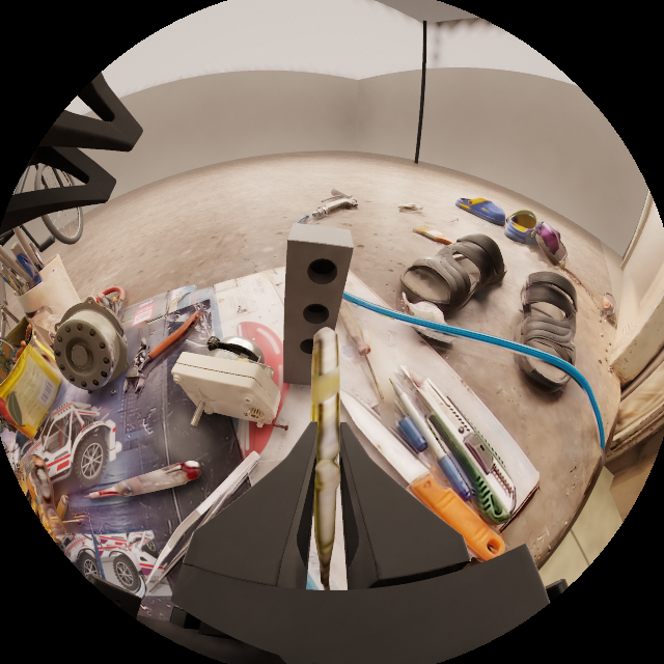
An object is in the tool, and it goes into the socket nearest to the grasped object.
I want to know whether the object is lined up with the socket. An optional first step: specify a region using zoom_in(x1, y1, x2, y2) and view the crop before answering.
zoom_in(260, 280, 420, 440)
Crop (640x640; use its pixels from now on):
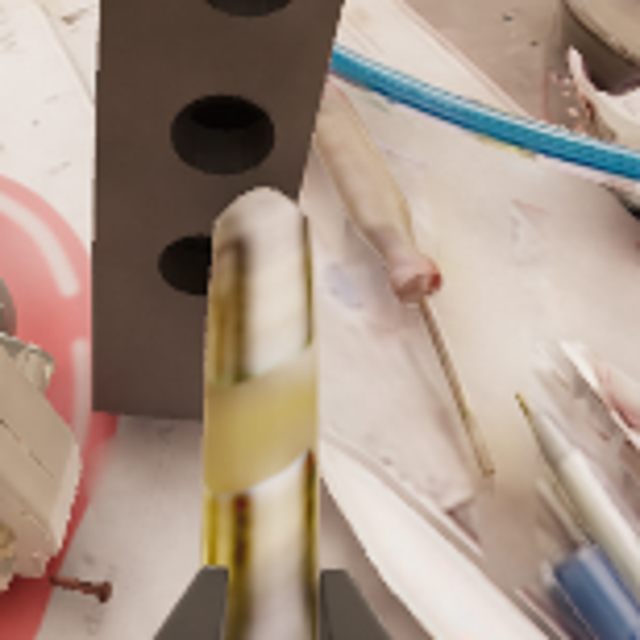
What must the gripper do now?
Tilt the object's tail end 10 deg toward the camera, pivoting on its leading end. Move the object 6 mm left. Then guide it straight in.
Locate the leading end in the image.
[264, 200]
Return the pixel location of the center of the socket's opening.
[222, 136]
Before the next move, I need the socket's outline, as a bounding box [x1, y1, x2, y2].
[169, 94, 275, 175]
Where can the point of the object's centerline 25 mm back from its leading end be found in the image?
[262, 358]
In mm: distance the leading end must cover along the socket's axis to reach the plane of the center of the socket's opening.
14 mm
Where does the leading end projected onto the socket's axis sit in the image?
[219, 200]
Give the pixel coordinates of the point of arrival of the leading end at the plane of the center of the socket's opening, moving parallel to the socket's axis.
[264, 136]
